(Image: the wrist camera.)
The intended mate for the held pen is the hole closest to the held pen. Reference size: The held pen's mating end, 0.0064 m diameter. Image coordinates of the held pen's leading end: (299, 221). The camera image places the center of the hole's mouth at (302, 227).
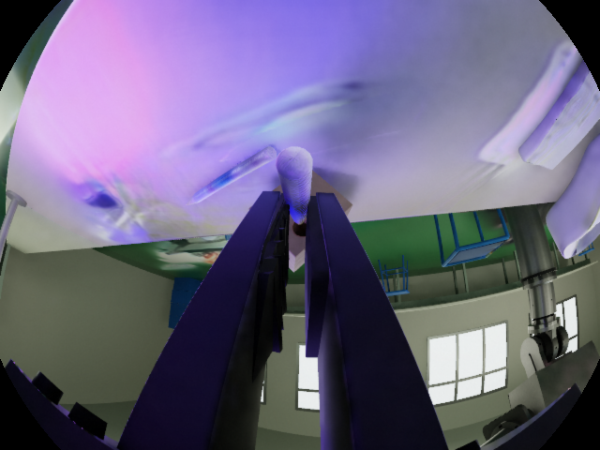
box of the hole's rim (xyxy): [292, 219, 311, 236]
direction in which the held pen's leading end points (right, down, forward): [0.02, 0.20, 0.98]
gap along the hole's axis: 8.8 mm
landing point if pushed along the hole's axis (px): (298, 228)
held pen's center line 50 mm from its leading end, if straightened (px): (307, 147)

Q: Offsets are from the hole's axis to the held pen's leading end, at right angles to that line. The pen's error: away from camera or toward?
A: Toward the camera.

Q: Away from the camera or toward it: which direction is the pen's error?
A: Toward the camera.

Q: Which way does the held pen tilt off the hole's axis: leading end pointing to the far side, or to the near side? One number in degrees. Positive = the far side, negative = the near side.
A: 13

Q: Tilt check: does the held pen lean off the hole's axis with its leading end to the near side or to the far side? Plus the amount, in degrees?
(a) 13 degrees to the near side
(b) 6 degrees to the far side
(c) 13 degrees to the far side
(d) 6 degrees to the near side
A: c

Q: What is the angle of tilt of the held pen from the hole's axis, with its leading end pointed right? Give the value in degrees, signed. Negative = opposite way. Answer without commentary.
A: 2

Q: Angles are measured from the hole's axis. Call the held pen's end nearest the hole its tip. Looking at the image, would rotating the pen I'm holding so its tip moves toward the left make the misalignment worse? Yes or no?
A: No

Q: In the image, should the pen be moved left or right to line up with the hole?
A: Right

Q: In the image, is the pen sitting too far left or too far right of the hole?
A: Left
